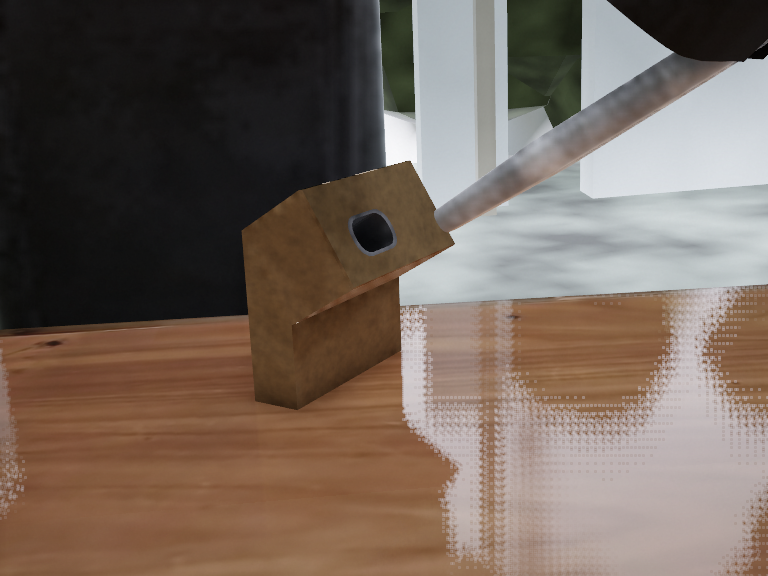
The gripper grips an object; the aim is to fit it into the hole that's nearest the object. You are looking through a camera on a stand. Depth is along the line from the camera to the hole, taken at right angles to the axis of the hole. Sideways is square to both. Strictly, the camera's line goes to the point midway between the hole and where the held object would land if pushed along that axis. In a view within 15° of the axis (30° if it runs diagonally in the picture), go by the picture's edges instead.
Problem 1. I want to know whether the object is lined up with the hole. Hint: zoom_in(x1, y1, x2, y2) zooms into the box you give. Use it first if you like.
zoom_in(330, 10, 630, 310)
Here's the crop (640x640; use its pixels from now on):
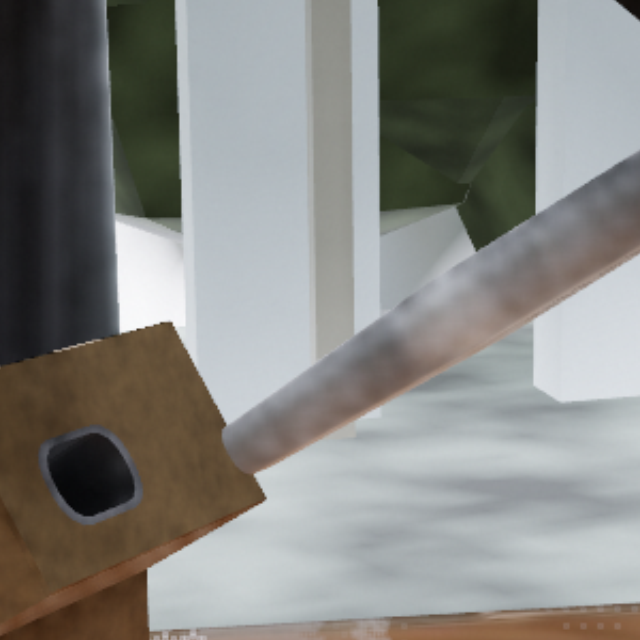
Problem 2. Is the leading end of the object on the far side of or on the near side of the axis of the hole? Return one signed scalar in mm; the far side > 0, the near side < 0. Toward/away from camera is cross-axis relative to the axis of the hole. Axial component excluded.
5.1
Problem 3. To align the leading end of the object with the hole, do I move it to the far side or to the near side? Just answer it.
Near side
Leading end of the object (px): [248, 446]
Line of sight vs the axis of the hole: 55°
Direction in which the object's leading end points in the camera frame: [-0.70, 0.42, 0.58]
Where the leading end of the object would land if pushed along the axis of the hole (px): [143, 509]
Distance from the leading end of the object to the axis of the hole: 8.2 mm
